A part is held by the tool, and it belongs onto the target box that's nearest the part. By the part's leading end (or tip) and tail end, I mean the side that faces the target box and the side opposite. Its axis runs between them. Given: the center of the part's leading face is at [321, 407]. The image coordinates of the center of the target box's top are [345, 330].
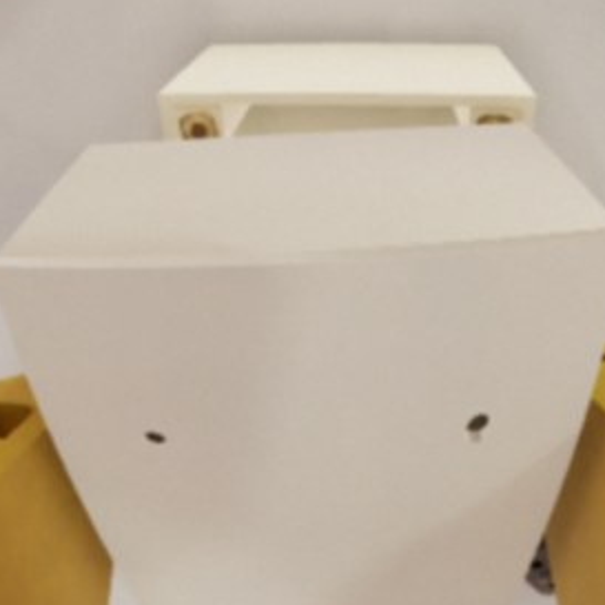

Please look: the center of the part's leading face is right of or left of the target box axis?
Left
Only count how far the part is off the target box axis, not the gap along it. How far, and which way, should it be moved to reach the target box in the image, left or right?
3.3 mm right
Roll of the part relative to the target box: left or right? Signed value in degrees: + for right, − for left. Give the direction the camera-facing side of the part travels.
-1
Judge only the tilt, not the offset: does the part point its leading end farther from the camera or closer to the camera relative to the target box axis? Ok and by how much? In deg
Farther, 7°
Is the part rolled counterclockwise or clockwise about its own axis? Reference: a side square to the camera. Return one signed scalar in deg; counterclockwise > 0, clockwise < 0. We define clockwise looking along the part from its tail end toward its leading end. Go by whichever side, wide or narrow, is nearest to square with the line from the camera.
1
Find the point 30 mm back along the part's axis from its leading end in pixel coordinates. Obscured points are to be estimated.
[323, 535]
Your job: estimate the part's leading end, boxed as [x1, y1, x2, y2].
[89, 122, 524, 551]
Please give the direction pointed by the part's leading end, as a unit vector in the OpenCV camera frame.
[0.01, -0.34, 0.94]
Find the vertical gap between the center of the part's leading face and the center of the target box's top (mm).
21.9 mm
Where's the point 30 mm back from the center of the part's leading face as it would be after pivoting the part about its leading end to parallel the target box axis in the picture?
[303, 544]
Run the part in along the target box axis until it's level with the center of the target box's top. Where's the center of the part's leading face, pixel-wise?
[330, 330]
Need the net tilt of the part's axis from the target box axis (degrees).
9°
